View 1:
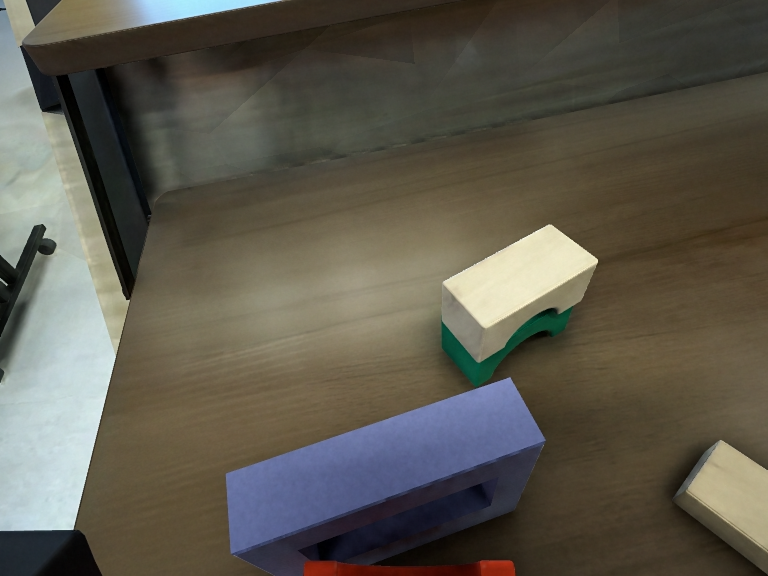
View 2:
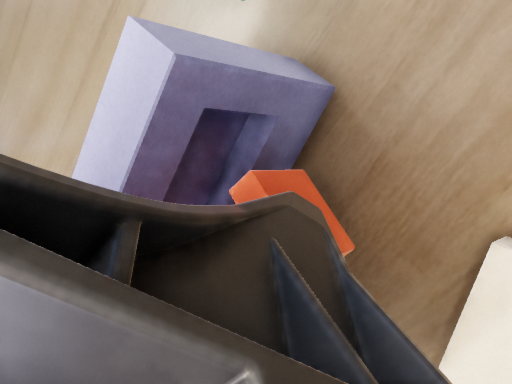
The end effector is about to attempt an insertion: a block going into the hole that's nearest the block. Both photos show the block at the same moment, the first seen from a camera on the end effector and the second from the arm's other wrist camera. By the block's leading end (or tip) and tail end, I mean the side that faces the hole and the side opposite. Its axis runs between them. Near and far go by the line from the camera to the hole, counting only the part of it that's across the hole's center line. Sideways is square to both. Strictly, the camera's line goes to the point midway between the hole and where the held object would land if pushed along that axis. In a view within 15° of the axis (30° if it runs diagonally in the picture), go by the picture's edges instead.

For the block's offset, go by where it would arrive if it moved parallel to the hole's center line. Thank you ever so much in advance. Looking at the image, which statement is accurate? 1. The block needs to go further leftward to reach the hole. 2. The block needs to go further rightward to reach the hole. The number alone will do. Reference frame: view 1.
2
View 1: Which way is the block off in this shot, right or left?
It's off to the left.
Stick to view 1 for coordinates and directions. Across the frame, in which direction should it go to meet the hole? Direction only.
right
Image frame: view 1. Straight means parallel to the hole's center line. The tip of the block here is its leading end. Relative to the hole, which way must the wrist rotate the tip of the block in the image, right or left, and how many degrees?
Left, 18 degrees
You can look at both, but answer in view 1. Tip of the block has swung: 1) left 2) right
2
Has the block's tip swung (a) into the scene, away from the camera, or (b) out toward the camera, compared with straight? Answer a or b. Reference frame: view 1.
b
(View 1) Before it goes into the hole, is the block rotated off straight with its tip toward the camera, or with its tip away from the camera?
It's rotated with its tip toward the camera.
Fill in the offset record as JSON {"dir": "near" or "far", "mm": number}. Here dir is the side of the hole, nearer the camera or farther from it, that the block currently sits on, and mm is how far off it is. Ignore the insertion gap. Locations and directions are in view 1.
{"dir": "near", "mm": 2.4}
